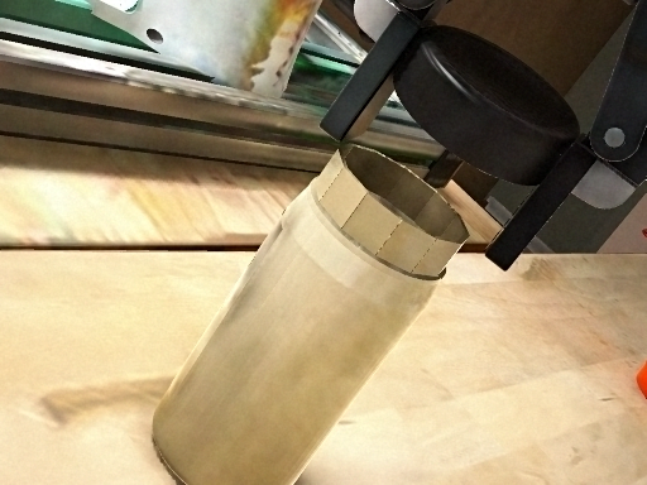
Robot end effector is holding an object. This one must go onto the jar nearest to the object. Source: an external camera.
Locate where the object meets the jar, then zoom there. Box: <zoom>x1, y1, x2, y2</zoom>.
<zoom>220, 0, 610, 390</zoom>
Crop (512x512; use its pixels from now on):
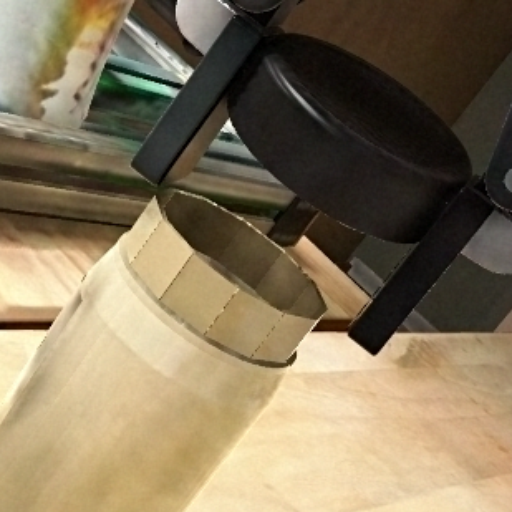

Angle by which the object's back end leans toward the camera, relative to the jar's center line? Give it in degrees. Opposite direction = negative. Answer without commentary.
7

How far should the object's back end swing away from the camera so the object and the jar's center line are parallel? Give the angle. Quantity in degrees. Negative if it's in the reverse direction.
7

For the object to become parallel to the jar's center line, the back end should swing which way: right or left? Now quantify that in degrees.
1 degree right

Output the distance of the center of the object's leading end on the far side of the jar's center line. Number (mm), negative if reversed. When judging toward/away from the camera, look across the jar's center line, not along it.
-0.8
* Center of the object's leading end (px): (329, 165)
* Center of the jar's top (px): (241, 252)
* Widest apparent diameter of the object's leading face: 244 px
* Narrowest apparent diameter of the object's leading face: 82 px
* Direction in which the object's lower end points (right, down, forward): [-0.50, 0.73, 0.47]
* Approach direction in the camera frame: [-0.54, 0.76, 0.36]
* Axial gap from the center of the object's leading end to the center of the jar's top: 25.4 mm
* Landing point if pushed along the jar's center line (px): (256, 264)
